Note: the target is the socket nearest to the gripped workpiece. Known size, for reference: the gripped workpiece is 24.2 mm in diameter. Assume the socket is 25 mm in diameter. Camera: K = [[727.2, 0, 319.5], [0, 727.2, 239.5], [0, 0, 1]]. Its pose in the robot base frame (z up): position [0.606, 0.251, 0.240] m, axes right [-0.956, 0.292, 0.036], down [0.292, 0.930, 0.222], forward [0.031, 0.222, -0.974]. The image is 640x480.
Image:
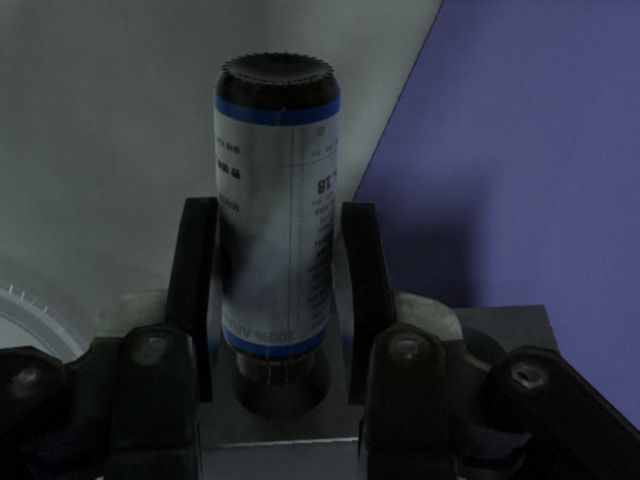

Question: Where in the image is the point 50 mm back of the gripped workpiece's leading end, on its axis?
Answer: (277, 165)
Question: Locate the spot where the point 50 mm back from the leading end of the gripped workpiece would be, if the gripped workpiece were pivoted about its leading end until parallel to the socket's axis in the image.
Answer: (260, 202)
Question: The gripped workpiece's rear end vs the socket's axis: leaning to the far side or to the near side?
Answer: far side
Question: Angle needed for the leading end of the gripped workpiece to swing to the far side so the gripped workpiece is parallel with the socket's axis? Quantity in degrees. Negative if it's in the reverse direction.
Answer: 15
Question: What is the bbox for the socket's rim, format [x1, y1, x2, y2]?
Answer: [230, 334, 331, 419]
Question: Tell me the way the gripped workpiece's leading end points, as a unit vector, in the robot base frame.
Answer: [0.31, 0.90, -0.31]
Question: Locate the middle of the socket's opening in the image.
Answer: (281, 374)
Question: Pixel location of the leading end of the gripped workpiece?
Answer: (275, 359)
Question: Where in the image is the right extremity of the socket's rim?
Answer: (331, 369)
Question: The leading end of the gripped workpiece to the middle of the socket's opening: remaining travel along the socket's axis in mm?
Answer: 10.3 mm
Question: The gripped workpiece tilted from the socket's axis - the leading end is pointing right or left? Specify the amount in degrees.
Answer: left, 4 degrees
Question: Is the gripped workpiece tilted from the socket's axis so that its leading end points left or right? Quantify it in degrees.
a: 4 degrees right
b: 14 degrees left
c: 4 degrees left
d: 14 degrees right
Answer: c
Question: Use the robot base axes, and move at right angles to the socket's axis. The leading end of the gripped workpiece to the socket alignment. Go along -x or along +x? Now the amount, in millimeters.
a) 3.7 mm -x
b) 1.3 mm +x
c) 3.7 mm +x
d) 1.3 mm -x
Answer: d
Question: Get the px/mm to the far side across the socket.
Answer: 3.4
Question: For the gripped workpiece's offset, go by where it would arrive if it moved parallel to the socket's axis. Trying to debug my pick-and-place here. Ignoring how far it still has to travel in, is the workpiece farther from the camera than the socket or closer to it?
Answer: Closer
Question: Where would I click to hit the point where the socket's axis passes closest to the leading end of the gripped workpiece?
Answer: (279, 350)
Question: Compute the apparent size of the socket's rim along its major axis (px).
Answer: 101 px
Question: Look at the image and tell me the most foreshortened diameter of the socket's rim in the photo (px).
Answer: 85 px
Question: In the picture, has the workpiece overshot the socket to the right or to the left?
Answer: It has overshot to the left.
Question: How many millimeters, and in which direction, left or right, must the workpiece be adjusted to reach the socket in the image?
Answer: 1.1 mm, right
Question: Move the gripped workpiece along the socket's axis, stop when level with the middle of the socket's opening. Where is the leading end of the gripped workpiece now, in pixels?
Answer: (277, 383)
